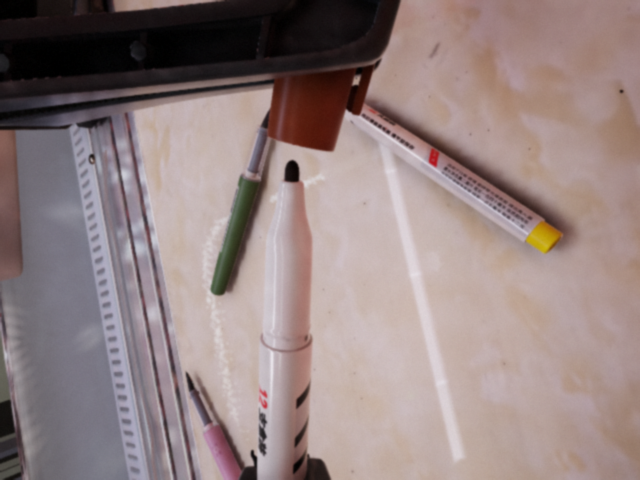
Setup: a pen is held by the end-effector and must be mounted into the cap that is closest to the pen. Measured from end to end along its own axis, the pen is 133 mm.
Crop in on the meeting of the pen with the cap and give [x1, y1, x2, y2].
[190, 120, 410, 340]
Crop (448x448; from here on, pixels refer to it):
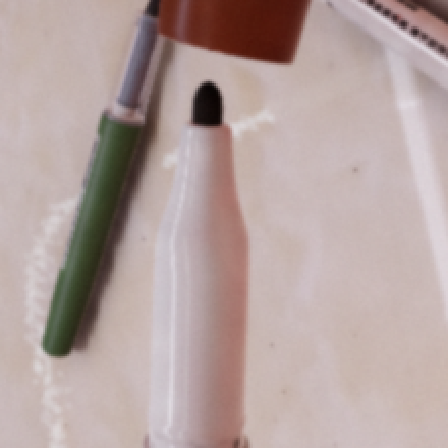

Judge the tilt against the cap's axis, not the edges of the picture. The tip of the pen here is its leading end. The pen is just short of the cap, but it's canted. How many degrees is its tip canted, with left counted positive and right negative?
+10°
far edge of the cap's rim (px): (225, 45)
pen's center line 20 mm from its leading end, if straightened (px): (161, 309)
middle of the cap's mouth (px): (225, 49)

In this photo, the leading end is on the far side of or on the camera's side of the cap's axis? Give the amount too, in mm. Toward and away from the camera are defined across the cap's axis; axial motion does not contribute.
Unclear from this view: somewhere between 1 mm to the far side and 11 mm to the far side. I'd look again from closer, or from another side.
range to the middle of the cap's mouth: 6.5 cm
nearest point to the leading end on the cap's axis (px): (217, 87)
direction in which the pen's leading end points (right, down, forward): [0.05, -0.95, -0.30]
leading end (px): (208, 81)

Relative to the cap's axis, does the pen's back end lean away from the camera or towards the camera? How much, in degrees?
0°
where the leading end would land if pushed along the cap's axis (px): (216, 44)
